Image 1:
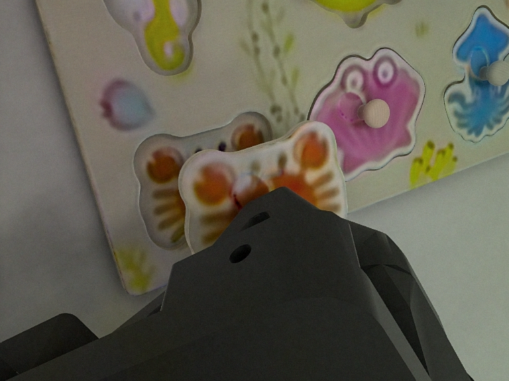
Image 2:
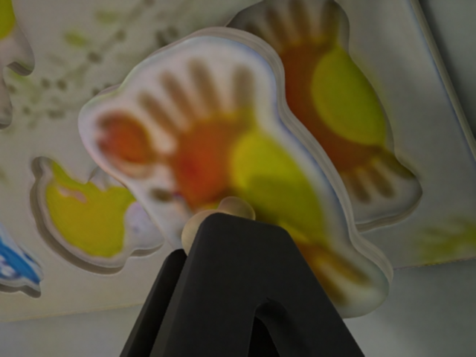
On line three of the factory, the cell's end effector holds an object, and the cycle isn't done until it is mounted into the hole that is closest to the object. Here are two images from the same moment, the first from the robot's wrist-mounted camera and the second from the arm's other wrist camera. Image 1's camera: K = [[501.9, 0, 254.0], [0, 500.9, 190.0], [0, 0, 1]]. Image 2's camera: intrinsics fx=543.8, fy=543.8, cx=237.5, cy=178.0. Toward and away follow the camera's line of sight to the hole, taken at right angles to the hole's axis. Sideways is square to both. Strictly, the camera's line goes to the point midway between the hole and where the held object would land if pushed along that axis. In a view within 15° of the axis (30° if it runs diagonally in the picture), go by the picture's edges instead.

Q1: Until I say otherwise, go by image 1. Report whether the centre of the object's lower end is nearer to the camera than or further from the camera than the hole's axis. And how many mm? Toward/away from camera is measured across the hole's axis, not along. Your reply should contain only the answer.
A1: further, 4.4 mm
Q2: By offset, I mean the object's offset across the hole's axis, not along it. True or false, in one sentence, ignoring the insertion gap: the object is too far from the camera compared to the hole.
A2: True, it is too far from the camera.
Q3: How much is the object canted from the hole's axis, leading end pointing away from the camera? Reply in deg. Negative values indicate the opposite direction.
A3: 1.2
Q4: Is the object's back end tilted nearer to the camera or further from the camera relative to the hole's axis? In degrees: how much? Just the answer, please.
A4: nearer, 1.2°
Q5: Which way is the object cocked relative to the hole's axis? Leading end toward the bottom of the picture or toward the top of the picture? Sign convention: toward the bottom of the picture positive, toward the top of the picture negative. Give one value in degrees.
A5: -1.3
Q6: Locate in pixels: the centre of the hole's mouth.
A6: (213, 179)
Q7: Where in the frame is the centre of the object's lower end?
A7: (265, 198)
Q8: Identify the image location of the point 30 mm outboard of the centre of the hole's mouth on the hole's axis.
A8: (251, 195)
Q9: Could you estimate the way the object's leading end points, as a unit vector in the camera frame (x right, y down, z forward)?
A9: [-0.45, -0.21, 0.87]
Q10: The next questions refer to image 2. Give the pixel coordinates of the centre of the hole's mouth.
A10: (295, 133)
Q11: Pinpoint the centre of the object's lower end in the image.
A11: (234, 197)
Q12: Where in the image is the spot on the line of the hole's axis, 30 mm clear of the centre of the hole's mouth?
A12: (242, 209)
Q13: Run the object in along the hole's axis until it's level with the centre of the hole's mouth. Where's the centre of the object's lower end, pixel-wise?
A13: (294, 115)
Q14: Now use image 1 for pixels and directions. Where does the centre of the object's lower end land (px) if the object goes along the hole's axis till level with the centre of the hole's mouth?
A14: (224, 181)
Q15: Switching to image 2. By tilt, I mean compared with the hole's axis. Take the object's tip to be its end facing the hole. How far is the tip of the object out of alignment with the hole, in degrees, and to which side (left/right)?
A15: 1.6 degrees, left
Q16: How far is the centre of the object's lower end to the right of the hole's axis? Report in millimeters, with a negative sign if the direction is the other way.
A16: -2.5
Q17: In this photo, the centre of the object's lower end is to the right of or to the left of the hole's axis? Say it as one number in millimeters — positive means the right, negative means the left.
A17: -2.5
